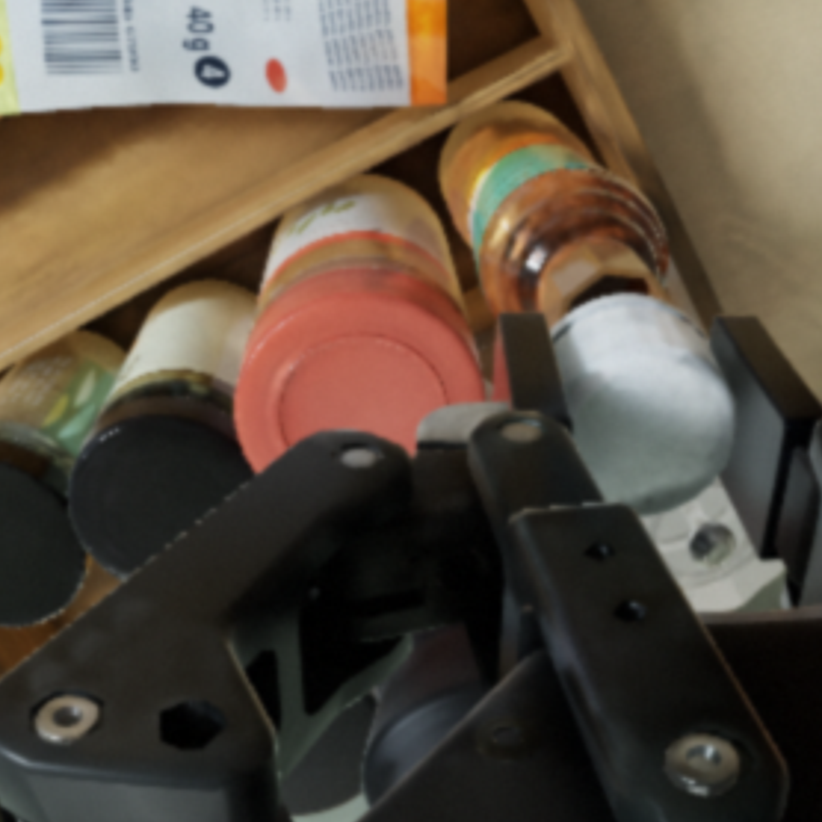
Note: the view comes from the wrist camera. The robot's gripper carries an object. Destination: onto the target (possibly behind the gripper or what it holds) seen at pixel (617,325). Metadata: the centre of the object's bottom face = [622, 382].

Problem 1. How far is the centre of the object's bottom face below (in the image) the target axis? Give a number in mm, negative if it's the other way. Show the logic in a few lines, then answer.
Leading end at [622, 382], target at [617, 325]
Gap along the axis ≈ 35.4 mm
Pushed straight on, it lands at [578, 310]
Its miss has a component of 16.6 px up in the image
Scale that way ≈ 5.02 px/mm
Offset = 16.6 / 5.02 = 3.3 mm
So: -3.3
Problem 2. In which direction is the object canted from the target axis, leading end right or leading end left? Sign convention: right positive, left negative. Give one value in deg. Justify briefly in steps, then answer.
Leading end at [622, 382]
20 mm back along its center line: [645, 436]
If it were straight, that would be at [654, 435]
The difference has a component of 8.9 px left
At about 6.82 px/mm, that's 8.9 / 6.82 = 1.3 mm
Its tail end leans asin(1.3 / 20) = 4° that way, so its leading end points right
So: 4
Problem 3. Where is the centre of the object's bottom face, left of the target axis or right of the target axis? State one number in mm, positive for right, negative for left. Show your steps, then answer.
Leading end at [622, 382], target at [617, 325]
Gap along the axis ≈ 35.4 mm
Pushed straight on, it lands at [578, 310]
Its miss has a component of 39.2 px left
Scale that way ≈ 5.18 px/mm
Offset = 39.2 / 5.18 = 7.6 mm
So: -7.6
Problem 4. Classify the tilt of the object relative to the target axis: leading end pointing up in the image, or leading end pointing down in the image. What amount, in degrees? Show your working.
Leading end at [622, 382]
20 mm back along its center line: [645, 436]
If it were straight, that would be at [654, 435]
The difference has a component of 0.3 px down in the image
At about 6.4 px/mm, that's 0.3 / 6.4 = 0.0 mm
Its tail end leans asin(0.0 / 20) = 0° that way
So: 0°
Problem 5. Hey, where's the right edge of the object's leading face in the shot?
[712, 379]
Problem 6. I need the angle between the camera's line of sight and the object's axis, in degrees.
25
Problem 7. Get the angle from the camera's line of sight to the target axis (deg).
24
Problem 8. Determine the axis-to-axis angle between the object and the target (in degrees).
4
